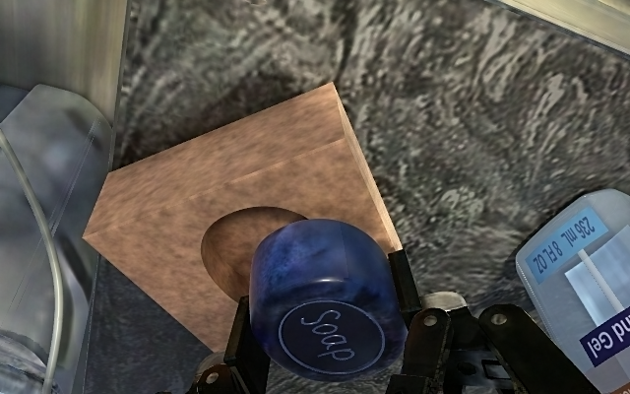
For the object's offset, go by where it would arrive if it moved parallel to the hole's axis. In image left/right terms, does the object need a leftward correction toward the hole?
Yes

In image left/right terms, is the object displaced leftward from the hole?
No

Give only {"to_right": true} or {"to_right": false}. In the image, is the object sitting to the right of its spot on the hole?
{"to_right": true}

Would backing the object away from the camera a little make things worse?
No

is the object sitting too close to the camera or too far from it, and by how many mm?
too close to the camera, 8.0 mm
